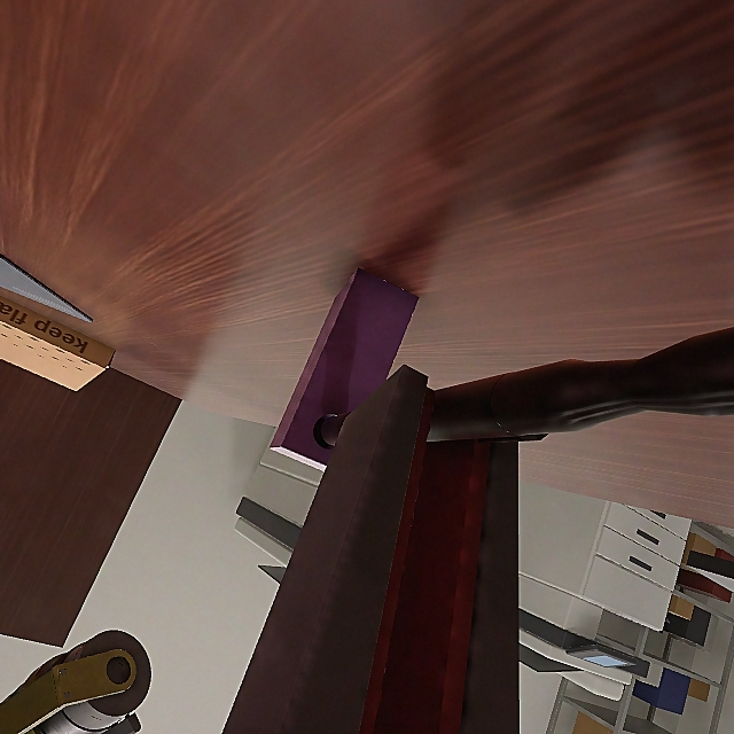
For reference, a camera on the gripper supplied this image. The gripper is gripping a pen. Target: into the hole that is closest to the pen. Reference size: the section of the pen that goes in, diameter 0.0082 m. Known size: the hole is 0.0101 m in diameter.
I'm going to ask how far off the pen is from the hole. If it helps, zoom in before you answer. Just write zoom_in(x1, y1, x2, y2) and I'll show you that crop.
zoom_in(280, 370, 400, 490)
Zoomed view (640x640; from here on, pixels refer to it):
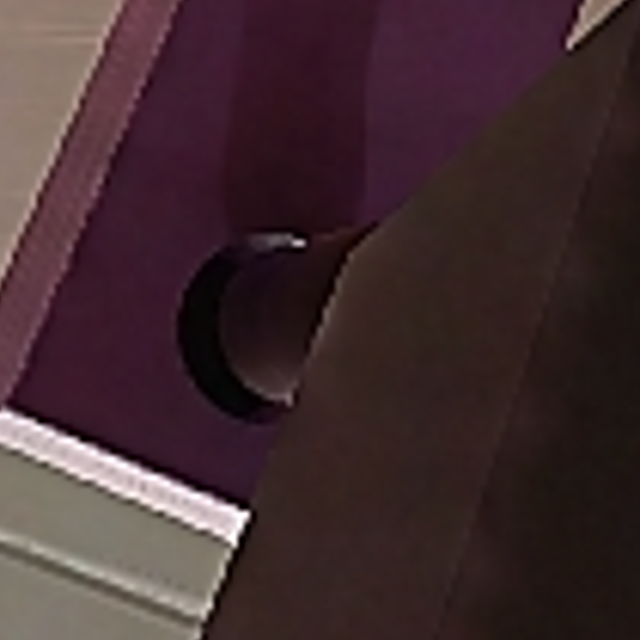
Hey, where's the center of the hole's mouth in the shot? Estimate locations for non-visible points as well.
(271, 329)
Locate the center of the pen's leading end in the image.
(288, 324)
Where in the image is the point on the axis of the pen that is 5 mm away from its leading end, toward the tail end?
(317, 320)
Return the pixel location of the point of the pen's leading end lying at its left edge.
(212, 323)
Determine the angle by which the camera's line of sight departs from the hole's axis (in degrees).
11°
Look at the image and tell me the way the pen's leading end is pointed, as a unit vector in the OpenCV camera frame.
[-0.34, 0.15, 0.93]
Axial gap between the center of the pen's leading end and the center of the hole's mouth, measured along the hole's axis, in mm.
Hard to tell when looking along the axis: roughly 0 to 12 mm. A look from the side would help.
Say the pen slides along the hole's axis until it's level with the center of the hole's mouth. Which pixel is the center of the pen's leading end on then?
(275, 326)
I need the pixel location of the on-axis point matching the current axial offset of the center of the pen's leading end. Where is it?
(283, 326)
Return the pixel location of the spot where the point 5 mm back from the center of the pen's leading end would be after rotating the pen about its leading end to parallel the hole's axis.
(307, 320)
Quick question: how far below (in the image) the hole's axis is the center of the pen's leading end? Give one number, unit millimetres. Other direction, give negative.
-0.1
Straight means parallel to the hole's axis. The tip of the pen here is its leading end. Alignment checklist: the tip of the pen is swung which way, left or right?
left
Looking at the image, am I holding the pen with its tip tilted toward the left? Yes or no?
Yes
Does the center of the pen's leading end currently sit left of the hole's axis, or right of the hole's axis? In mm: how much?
Right, 0.2 mm
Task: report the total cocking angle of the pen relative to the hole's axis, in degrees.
6°
